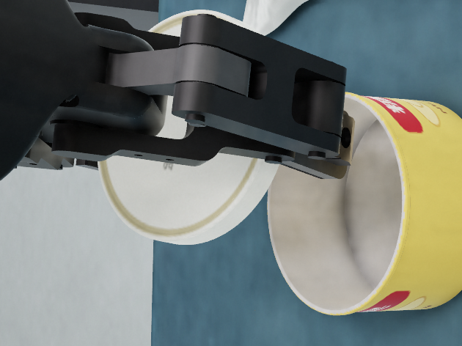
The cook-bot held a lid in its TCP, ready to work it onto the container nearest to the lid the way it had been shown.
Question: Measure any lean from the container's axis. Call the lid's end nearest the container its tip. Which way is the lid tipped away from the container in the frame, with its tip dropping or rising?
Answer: dropping

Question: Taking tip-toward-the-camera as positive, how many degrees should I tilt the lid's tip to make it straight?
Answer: 16 degrees

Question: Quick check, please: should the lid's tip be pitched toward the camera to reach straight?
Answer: Yes

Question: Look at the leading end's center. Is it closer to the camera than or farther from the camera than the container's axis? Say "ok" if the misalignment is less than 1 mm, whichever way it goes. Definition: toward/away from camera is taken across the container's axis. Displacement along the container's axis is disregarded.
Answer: Farther

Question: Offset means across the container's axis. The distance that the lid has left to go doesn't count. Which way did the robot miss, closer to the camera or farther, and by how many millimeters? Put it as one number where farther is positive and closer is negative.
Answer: +27.4 mm
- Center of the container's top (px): (330, 203)
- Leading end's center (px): (197, 129)
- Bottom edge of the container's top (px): (326, 315)
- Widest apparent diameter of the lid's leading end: 232 px
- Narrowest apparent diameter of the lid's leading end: 168 px
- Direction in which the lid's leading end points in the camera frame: [0.64, 0.17, 0.75]
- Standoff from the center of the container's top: 34.5 mm
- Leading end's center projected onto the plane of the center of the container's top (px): (283, 134)
